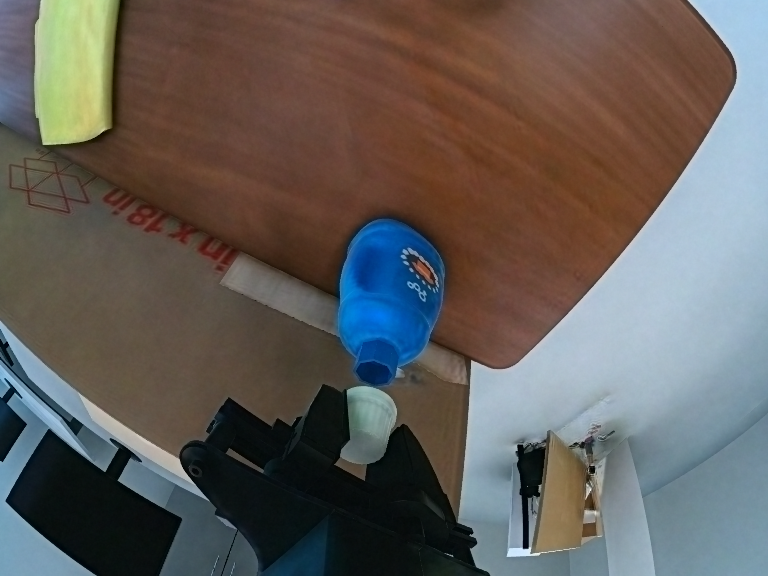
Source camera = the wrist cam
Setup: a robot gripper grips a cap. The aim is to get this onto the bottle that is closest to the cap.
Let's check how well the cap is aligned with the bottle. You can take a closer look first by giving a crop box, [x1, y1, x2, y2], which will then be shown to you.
[290, 350, 460, 520]
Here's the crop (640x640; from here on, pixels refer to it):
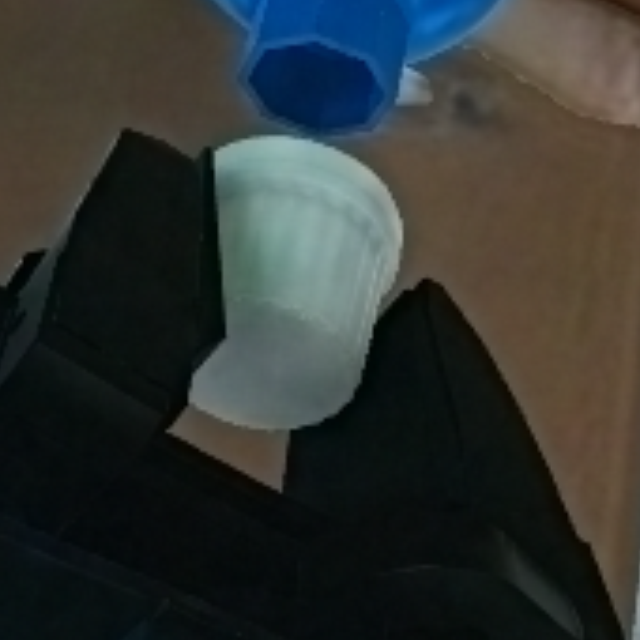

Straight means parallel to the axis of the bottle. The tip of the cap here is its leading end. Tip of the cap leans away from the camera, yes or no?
Yes

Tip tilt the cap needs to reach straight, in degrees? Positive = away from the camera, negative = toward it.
-15°

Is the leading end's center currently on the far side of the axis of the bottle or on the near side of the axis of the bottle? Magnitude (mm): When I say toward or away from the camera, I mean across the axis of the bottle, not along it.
near side, 1.9 mm

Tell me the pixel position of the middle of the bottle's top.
[316, 88]

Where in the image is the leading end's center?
[289, 220]

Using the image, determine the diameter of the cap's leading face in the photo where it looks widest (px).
226 px

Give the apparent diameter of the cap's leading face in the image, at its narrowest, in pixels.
164 px

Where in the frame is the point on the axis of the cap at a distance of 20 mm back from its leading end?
[263, 344]

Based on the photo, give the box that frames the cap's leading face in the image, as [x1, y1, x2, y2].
[178, 132, 402, 299]

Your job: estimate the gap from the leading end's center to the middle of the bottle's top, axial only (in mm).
21.8 mm

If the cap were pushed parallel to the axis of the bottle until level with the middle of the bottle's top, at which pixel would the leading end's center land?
[321, 79]

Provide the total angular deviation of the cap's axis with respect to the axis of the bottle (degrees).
15°
